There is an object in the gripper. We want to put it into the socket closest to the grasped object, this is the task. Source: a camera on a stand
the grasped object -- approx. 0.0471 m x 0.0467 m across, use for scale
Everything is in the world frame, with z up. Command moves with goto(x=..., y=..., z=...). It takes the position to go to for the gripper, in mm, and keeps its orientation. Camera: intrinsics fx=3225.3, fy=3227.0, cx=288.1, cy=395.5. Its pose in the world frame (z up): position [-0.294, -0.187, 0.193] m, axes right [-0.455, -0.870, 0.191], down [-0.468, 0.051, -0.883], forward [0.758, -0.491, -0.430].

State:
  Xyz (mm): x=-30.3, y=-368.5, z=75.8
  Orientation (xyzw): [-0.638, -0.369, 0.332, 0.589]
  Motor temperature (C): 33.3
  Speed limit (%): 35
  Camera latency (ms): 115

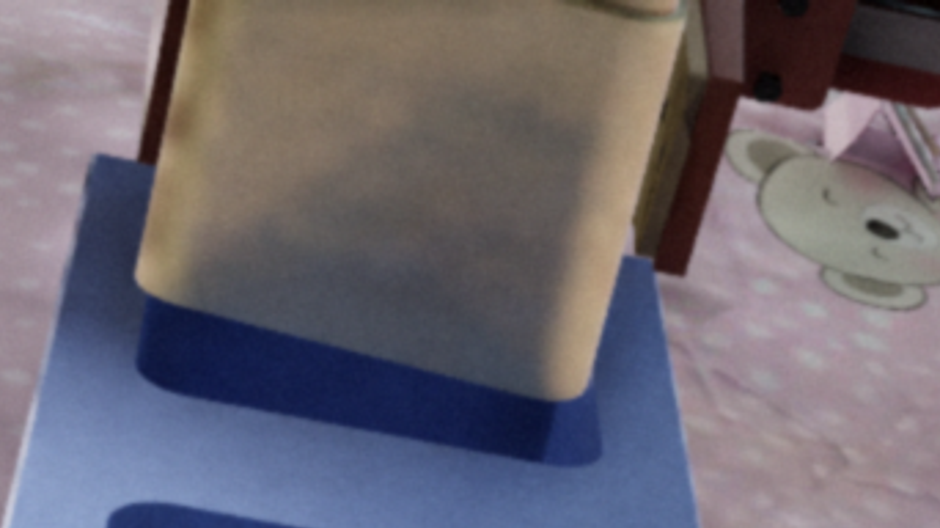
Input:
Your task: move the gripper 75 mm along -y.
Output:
goto(x=-30.3, y=-443.5, z=75.8)
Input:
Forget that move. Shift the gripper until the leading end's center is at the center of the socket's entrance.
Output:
goto(x=-30.3, y=-368.5, z=68.7)
